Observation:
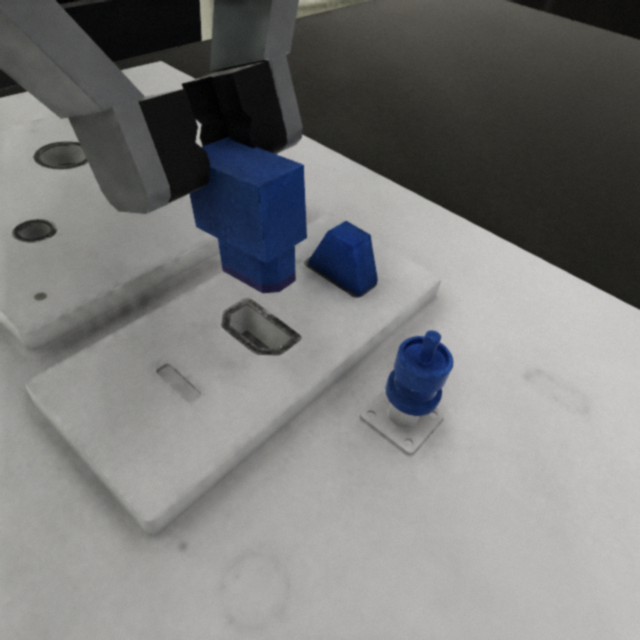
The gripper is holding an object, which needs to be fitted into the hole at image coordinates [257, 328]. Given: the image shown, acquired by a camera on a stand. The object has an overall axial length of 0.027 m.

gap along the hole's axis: 30.8 mm
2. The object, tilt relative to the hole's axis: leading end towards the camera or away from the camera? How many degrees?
towards, 5 deg
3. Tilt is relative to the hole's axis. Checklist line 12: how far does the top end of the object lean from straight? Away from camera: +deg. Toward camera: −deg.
5°
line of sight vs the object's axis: 54 deg
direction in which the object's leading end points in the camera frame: [-0.01, 0.75, 0.66]
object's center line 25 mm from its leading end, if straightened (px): (257, 174)
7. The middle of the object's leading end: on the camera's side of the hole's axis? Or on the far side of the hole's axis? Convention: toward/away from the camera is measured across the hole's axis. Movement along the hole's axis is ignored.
camera's side
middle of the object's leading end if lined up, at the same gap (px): (259, 241)
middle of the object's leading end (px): (254, 274)
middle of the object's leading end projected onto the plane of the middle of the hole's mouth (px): (252, 361)
